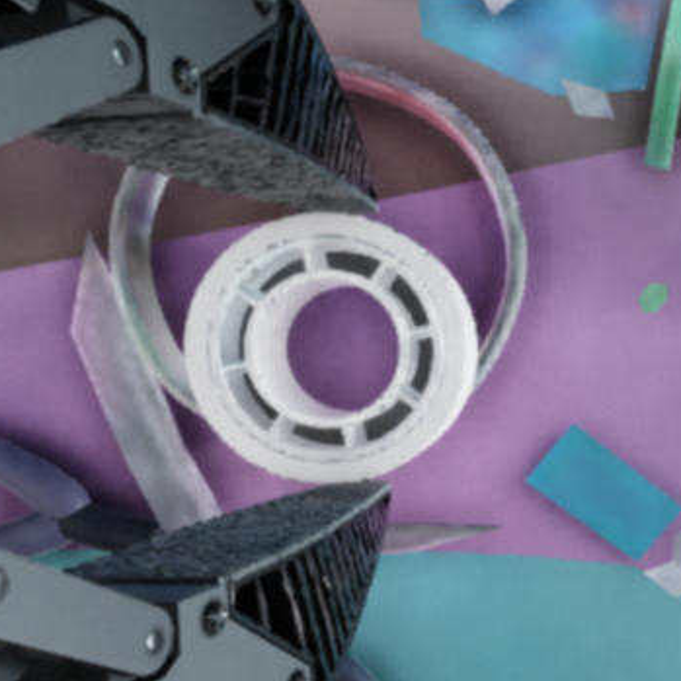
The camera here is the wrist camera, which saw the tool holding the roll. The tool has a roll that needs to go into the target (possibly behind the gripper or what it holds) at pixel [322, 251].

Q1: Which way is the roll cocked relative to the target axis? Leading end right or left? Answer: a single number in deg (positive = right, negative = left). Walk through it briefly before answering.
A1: Leading end at [352, 348]
20 mm back along its center line: [328, 348]
If it were straight, that would be at [334, 348]
The difference has a component of 5.8 px left
At about 5.53 px/mm, that's 5.8 / 5.53 = 1.0 mm
Its back end leans asin(1.0 / 20) = 3° that way, so its leading end points right
So: +3

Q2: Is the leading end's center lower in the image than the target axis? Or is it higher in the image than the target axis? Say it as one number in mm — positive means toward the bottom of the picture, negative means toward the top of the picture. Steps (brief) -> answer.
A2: Leading end at [352, 348], target at [322, 251]
Gap along the axis ≈ 8.8 mm
Pushed straight in, it lands at [359, 348]
Its miss has a component of 97.4 px toward the bottom of the picture
Scale that way ≈ 4.58 px/mm
Offset = 97.4 / 4.58 = 21.3 mm
So: +21.3

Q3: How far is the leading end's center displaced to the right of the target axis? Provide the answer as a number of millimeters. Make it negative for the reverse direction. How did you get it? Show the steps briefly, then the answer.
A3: Leading end at [352, 348], target at [322, 251]
Gap along the axis ≈ 8.8 mm
Pushed straight in, it lands at [359, 348]
Its miss has a component of 34.9 px right
Scale that way ≈ 4.8 px/mm
Offset = 34.9 / 4.8 = 7.3 mm
So: +7.3
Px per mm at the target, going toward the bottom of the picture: 4.6
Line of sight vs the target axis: 12°
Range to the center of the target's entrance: 22.4 cm
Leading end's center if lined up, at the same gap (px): [314, 246]
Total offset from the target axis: 22.5 mm
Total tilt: 3°
